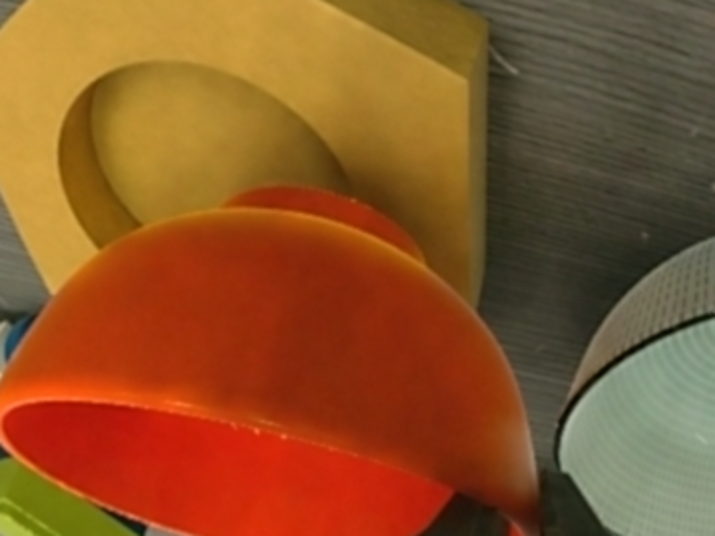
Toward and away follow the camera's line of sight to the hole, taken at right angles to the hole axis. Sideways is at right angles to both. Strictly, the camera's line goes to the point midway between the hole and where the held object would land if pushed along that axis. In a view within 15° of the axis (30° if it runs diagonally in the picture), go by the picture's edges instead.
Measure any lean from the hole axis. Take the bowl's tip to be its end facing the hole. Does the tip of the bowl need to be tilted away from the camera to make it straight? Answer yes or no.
yes

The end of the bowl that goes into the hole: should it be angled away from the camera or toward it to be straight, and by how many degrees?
Away from the camera, 10°

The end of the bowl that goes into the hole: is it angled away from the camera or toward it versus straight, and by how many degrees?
Toward the camera, 10°

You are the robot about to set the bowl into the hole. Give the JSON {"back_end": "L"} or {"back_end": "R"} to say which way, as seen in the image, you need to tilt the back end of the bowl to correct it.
{"back_end": "L"}

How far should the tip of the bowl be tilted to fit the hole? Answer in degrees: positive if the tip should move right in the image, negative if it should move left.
+7°

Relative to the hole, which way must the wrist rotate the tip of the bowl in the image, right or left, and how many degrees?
Right, 7 degrees

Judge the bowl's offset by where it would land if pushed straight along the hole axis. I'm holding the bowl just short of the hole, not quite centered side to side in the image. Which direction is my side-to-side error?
Rightward.
